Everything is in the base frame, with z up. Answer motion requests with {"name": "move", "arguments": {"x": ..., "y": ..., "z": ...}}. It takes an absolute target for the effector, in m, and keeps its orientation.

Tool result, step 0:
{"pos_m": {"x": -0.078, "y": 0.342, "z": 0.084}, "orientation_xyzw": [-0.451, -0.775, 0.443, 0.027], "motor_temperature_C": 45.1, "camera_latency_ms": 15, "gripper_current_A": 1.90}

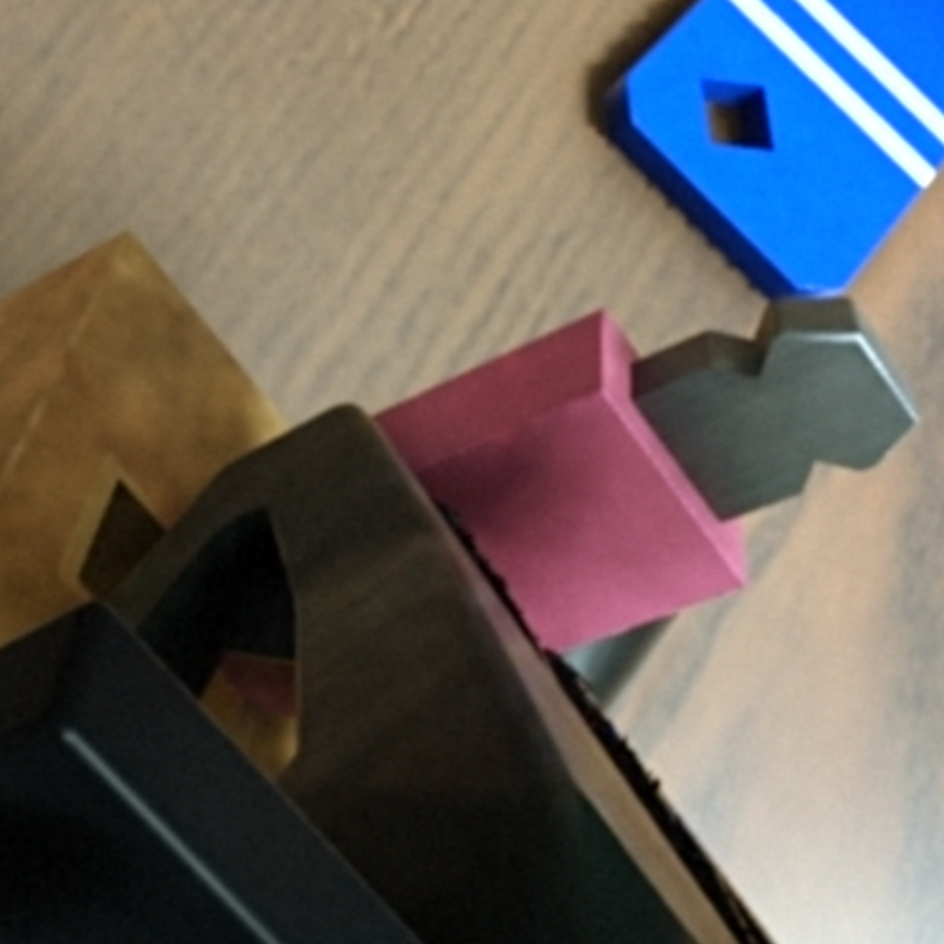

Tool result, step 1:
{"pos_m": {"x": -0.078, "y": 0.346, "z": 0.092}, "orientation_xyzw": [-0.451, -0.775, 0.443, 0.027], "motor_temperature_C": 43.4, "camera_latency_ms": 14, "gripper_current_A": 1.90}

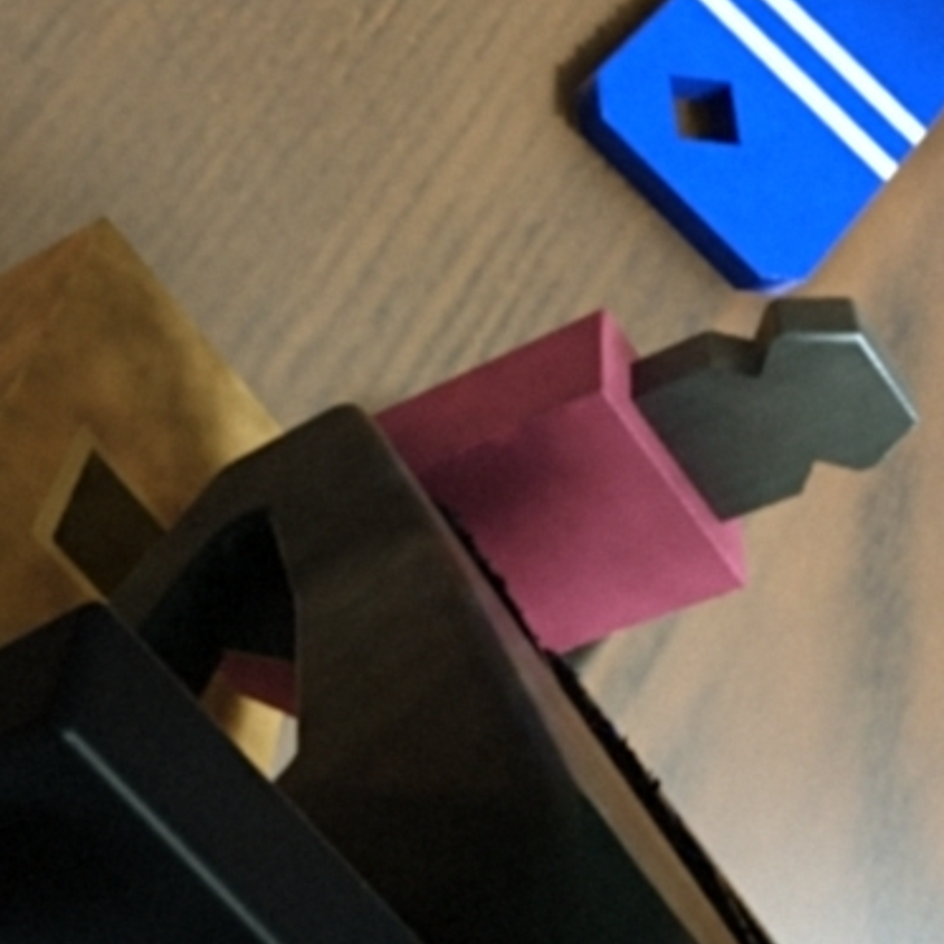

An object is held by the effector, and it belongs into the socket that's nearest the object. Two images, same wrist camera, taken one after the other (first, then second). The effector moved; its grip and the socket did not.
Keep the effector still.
{"name": "move", "arguments": {"x": -0.078, "y": 0.346, "z": 0.092}}
